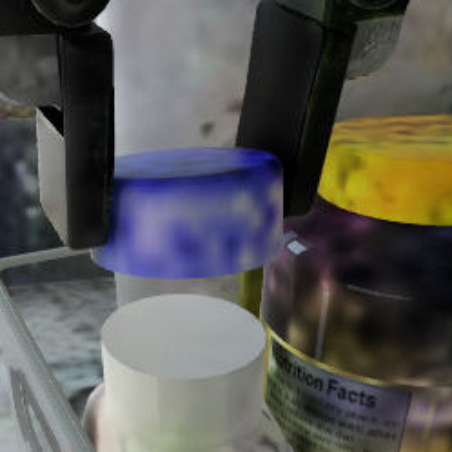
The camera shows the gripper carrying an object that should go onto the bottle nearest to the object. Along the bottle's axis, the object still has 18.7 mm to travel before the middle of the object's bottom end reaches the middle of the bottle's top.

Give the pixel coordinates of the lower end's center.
(184, 250)
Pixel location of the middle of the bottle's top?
(182, 331)
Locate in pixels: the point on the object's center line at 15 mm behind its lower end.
(181, 174)
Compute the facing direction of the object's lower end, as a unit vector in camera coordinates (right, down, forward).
[0.08, 0.92, 0.37]
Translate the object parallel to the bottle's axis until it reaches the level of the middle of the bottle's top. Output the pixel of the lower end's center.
(183, 331)
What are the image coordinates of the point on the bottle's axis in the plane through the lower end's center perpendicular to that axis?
(184, 250)
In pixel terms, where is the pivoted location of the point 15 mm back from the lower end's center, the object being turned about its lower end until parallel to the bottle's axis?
(186, 177)
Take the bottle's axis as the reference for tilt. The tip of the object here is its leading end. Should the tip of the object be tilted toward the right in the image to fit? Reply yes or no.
no
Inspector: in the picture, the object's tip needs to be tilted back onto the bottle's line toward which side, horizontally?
Left
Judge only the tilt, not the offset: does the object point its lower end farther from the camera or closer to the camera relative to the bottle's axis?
closer
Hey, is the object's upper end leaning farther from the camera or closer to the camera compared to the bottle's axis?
farther
